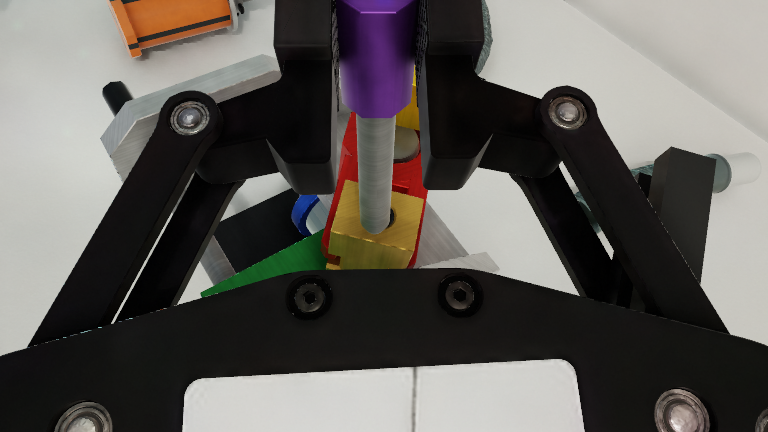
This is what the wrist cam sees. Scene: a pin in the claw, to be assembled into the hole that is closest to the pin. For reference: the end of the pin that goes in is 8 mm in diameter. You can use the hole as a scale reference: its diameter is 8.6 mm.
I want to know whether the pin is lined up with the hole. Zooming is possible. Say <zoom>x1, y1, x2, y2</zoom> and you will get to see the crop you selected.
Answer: <zoom>300, 150, 440, 290</zoom>
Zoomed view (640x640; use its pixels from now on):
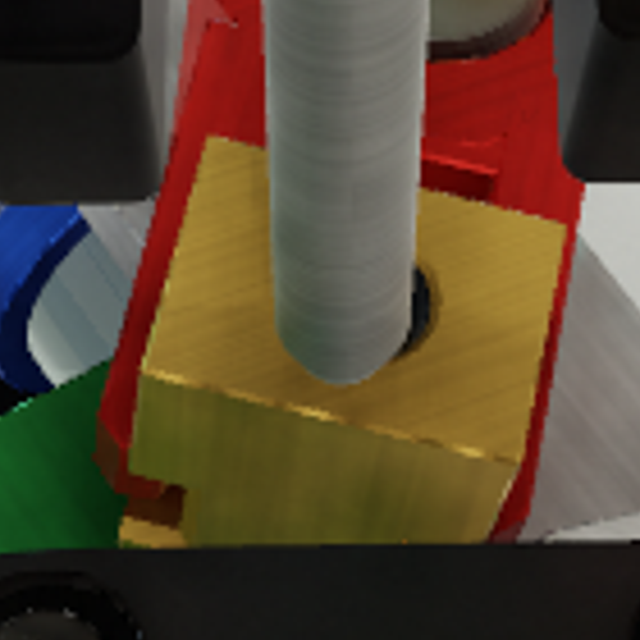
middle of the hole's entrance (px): (360, 295)
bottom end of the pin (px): (341, 349)
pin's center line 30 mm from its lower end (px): (345, 54)
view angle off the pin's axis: 29°
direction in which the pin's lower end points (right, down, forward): [-0.02, 0.51, 0.86]
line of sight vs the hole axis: 31°
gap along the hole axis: 3.8 mm
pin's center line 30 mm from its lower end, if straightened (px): (420, 62)
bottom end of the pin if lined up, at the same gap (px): (369, 265)
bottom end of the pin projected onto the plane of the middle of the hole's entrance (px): (333, 378)
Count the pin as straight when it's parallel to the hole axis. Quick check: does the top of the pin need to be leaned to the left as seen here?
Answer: No.
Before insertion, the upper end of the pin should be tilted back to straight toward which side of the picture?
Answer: Right
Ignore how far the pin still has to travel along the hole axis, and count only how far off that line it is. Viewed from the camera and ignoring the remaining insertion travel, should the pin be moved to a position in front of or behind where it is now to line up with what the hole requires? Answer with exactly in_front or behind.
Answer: behind
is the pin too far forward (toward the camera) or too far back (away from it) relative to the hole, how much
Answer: too far forward, 6.2 mm
